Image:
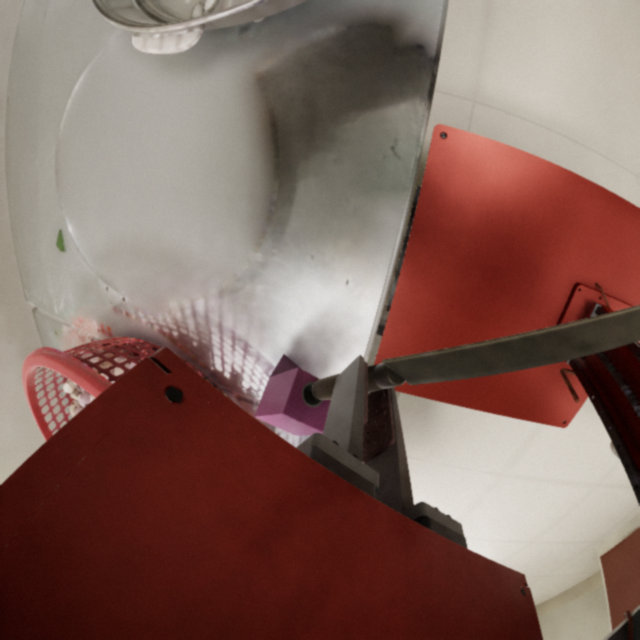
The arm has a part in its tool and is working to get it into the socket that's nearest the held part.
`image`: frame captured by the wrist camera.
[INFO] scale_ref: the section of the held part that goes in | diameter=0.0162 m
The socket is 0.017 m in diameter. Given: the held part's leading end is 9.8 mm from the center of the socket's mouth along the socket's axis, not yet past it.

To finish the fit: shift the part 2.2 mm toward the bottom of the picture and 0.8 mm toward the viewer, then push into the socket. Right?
No. Tilt the part's back end 11 degrees away from the viewer, pivoting on its leading end. Then make that move, and slide it straight in.

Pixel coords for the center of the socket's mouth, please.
(312, 394)

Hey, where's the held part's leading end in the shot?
(320, 390)

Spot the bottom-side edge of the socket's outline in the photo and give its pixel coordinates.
(315, 405)

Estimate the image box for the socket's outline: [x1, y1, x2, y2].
[303, 383, 321, 405]

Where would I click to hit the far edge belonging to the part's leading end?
(328, 388)

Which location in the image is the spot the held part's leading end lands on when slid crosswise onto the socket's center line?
(319, 393)

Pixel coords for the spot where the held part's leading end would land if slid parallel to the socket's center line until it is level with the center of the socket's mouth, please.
(313, 391)

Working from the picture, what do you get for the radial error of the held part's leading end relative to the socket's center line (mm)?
2.4 mm
